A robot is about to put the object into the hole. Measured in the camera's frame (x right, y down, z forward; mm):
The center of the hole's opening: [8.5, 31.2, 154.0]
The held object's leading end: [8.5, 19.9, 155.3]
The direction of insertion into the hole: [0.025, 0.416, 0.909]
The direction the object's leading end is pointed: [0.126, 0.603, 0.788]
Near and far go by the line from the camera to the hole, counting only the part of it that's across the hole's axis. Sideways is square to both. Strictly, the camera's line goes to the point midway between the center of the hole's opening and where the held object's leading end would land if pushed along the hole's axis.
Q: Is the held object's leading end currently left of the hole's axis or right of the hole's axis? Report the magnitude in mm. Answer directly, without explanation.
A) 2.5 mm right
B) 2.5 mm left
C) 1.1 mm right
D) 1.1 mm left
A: D
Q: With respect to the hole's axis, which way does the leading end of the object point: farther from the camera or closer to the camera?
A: Closer
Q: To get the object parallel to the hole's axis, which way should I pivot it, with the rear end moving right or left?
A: Right
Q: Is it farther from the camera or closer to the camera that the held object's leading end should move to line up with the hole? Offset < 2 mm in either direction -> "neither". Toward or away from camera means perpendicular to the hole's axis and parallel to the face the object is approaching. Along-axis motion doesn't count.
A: Closer
